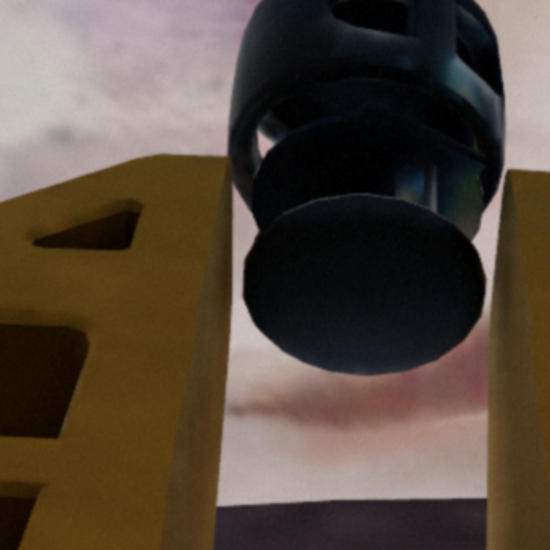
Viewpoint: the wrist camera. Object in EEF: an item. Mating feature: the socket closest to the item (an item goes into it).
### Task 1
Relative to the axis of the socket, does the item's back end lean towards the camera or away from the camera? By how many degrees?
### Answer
Away, 1 deg
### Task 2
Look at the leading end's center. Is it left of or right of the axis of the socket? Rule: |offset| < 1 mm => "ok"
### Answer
ok
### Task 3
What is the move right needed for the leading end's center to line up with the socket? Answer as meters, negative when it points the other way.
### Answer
-0.0002
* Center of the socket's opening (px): [364, 168]
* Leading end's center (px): [367, 194]
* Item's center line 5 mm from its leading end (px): [364, 262]
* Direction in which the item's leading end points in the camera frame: [0.04, -0.57, 0.82]
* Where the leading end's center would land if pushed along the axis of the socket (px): [368, 168]
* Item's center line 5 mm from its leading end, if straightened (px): [364, 261]
